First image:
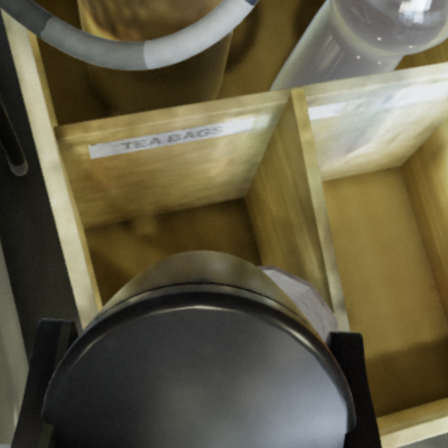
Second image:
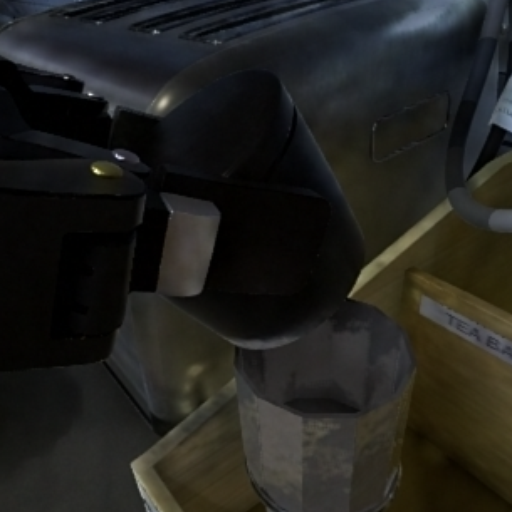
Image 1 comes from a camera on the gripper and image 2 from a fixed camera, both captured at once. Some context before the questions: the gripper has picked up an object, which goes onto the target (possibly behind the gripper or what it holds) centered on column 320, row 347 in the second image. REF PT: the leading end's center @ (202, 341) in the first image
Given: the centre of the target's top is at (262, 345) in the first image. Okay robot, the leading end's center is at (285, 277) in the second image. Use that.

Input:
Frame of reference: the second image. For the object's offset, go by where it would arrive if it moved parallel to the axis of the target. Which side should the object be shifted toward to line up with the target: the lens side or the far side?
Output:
the lens side

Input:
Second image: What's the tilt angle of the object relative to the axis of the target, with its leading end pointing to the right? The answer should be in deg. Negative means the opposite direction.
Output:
29.0

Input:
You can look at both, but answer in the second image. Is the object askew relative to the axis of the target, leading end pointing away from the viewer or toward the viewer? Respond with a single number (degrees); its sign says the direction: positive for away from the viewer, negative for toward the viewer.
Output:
10.3

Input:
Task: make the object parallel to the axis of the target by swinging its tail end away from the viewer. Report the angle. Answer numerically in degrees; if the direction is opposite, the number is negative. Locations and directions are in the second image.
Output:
10.3

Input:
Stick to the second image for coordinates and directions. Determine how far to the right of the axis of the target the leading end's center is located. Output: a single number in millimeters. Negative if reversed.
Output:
-10

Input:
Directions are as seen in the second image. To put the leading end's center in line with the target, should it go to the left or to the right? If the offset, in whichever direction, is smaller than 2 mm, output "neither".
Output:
Right
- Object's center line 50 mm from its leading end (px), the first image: (202, 440)
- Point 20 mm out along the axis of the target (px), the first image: (277, 334)
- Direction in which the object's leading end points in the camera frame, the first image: [-0.06, -0.37, 0.93]
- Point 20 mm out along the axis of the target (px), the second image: (321, 291)
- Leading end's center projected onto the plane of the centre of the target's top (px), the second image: (286, 309)
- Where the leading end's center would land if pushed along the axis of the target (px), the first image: (198, 347)
